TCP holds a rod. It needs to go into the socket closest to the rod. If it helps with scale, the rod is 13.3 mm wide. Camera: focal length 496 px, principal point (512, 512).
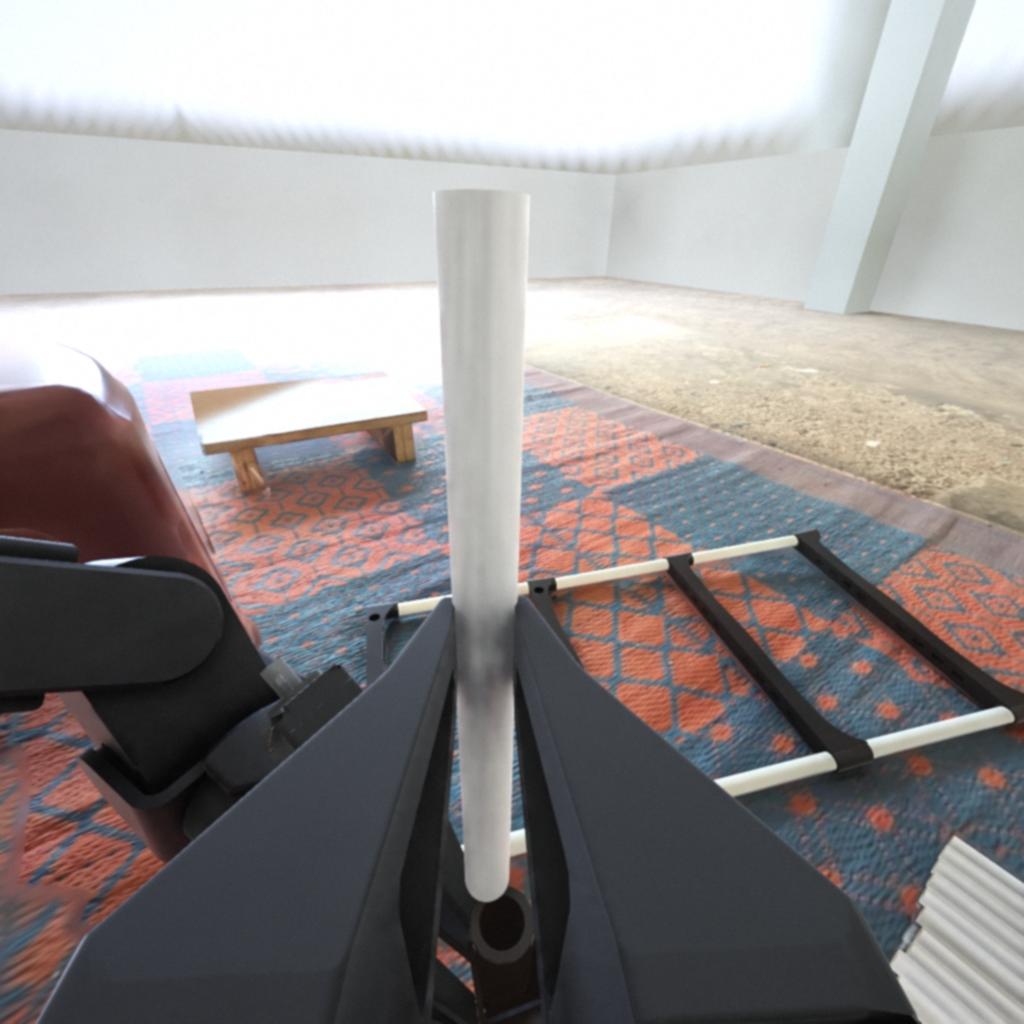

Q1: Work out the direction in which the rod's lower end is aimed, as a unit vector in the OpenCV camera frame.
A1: [-0.02, 0.88, 0.47]
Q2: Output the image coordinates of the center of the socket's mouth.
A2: (502, 922)
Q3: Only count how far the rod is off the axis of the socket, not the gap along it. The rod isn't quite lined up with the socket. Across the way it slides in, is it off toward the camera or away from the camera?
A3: away
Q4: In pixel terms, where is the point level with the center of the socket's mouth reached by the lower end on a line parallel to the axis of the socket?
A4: (487, 886)
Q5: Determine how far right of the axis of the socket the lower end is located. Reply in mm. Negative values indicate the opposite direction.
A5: -4
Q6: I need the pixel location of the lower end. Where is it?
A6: (487, 876)
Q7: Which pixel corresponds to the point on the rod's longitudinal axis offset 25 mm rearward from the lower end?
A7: (486, 828)
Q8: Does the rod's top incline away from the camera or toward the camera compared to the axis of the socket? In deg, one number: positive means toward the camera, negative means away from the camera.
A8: -2
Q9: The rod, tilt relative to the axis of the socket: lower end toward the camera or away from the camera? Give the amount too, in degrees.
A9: 2 degrees toward
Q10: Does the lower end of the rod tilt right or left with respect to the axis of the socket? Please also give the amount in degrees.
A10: 0 degrees
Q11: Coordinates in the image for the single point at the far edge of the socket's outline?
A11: (501, 895)
